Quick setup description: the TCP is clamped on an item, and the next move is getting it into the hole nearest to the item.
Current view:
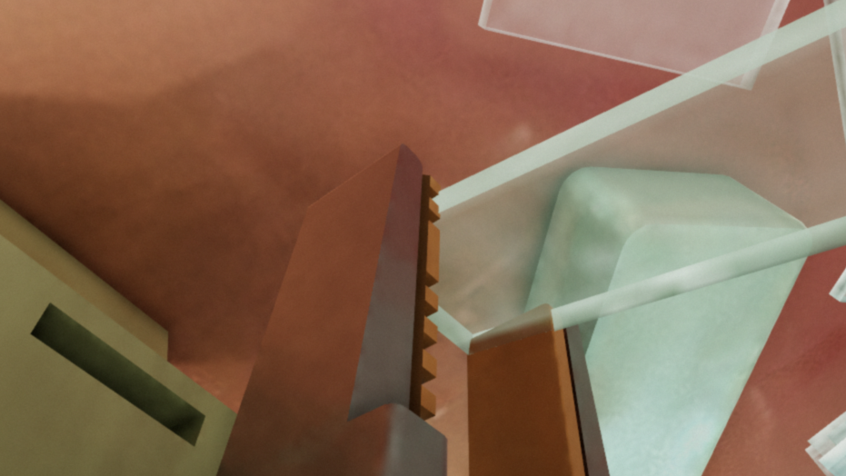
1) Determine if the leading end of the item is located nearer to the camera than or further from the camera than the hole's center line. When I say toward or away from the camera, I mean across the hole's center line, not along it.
Further
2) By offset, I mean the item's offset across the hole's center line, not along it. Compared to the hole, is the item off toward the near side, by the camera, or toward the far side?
Toward the far side, 21.7 mm.
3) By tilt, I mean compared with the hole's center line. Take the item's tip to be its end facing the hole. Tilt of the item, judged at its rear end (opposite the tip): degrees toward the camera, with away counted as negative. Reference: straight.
9.8°
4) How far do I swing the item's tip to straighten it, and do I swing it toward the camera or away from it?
9.8°, toward the camera
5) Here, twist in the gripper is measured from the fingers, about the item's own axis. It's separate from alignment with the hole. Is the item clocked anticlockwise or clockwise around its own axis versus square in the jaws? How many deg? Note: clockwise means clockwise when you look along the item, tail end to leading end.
1.0 deg anticlockwise
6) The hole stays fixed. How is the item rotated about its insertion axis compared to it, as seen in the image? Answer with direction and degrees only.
counterclockwise 2.1 degrees
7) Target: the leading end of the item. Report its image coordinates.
(414, 298)
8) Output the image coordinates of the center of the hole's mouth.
(126, 378)
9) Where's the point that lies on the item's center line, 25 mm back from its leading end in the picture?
(575, 236)
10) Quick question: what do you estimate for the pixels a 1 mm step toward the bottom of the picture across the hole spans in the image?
7.8
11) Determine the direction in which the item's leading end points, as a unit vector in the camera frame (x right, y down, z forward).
[-0.75, 0.33, 0.58]
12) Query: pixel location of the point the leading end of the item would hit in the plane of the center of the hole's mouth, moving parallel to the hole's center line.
(243, 359)
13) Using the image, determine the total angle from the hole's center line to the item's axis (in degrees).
9.9
